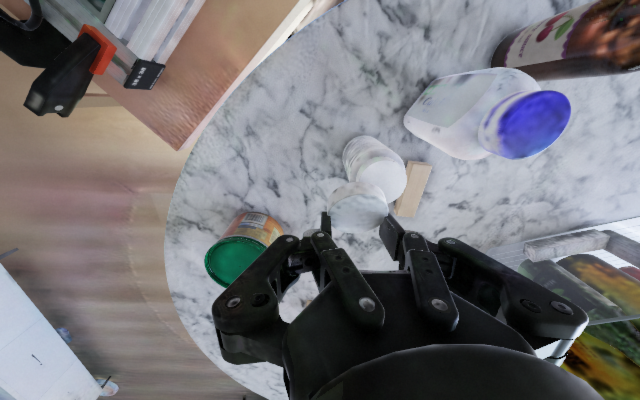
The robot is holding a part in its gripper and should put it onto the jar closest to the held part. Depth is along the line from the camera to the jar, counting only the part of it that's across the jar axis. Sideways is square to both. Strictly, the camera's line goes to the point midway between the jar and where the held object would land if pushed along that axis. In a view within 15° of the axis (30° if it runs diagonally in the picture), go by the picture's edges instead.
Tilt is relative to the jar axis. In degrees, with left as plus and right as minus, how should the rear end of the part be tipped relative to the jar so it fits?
-9°
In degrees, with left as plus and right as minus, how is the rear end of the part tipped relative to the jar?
+9°
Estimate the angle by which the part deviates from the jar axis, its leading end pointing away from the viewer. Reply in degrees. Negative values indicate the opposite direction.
-16
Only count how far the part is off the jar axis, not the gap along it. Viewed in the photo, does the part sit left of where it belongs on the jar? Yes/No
Yes
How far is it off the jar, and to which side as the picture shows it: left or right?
26.7 mm to the left
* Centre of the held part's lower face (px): (355, 203)
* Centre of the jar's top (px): (382, 183)
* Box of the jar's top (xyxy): [358, 160, 407, 204]
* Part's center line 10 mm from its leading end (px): (357, 212)
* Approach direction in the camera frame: [0.01, -0.44, 0.90]
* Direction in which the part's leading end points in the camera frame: [0.00, -0.70, 0.72]
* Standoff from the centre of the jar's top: 13.8 mm
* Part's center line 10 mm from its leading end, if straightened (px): (357, 209)
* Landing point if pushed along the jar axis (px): (353, 196)
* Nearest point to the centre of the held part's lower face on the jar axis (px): (387, 190)
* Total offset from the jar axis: 26.7 mm
